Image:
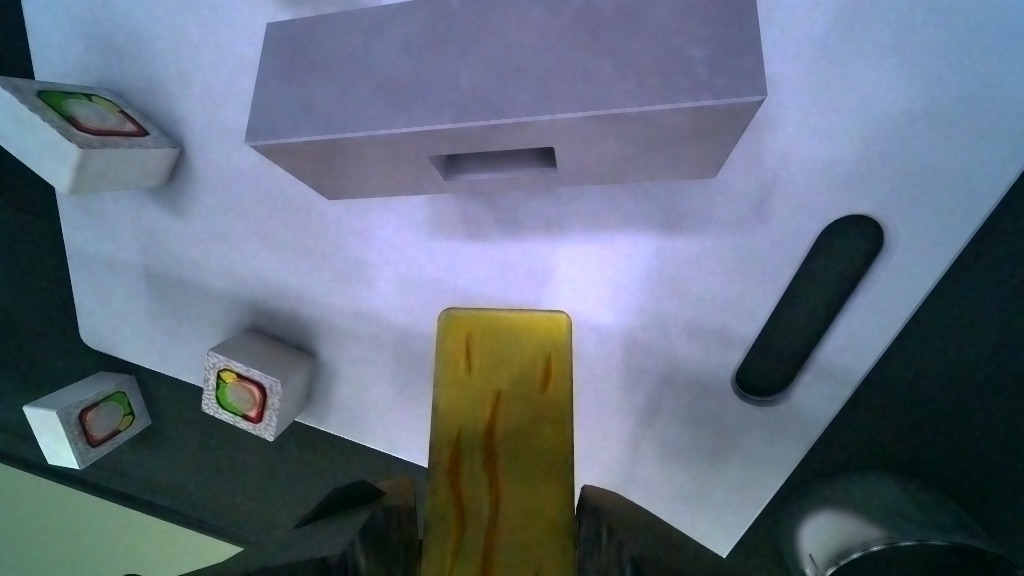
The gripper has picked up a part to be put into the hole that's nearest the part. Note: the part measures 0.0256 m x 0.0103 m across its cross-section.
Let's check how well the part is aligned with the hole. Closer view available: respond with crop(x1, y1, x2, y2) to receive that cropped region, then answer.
crop(310, 6, 880, 576)
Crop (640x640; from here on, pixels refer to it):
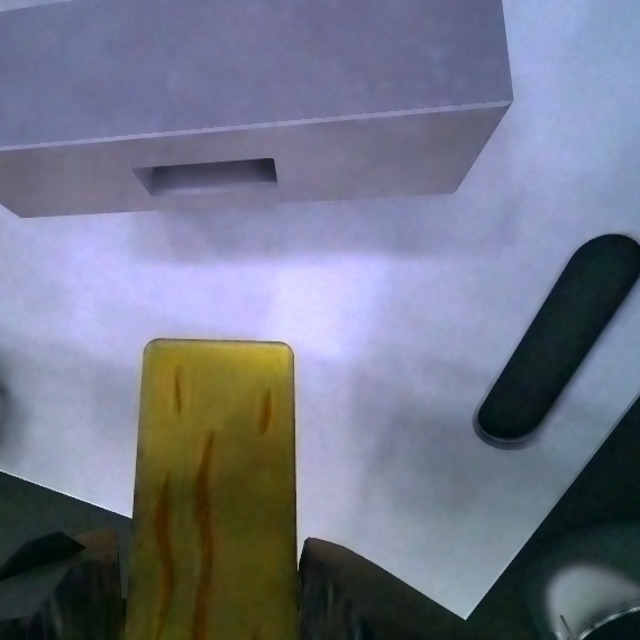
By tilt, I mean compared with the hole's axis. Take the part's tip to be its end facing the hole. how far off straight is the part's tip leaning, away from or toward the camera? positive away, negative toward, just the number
+2°
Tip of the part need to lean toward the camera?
Yes
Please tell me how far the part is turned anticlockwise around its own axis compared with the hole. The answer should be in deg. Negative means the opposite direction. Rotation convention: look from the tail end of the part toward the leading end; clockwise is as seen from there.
-14
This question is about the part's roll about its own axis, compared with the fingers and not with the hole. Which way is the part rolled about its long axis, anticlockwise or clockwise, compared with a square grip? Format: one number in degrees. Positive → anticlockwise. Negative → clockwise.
-5
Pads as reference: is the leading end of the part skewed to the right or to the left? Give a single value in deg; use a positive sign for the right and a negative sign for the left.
0
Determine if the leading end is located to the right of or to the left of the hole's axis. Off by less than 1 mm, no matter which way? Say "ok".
Right
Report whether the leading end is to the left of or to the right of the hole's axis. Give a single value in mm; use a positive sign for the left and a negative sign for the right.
-3
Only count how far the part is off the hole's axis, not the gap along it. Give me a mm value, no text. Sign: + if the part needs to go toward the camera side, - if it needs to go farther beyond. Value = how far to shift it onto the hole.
2
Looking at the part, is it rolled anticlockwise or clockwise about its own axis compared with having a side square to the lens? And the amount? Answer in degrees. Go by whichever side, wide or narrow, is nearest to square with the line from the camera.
Clockwise, 2°
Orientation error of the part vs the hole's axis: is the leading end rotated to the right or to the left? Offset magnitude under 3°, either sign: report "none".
none
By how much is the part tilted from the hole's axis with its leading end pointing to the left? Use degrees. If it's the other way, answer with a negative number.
1
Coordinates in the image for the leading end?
(218, 344)
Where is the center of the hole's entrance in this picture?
(207, 179)
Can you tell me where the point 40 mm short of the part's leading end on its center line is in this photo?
(212, 593)
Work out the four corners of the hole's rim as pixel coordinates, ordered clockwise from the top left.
(130, 168), (273, 157), (278, 188), (151, 196)
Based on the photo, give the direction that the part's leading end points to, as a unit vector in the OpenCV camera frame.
[0.02, -0.97, 0.25]
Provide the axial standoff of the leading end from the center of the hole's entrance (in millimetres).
32 mm
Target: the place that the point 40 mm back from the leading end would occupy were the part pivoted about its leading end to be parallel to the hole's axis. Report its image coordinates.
(210, 589)
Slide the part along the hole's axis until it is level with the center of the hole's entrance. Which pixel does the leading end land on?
(224, 184)
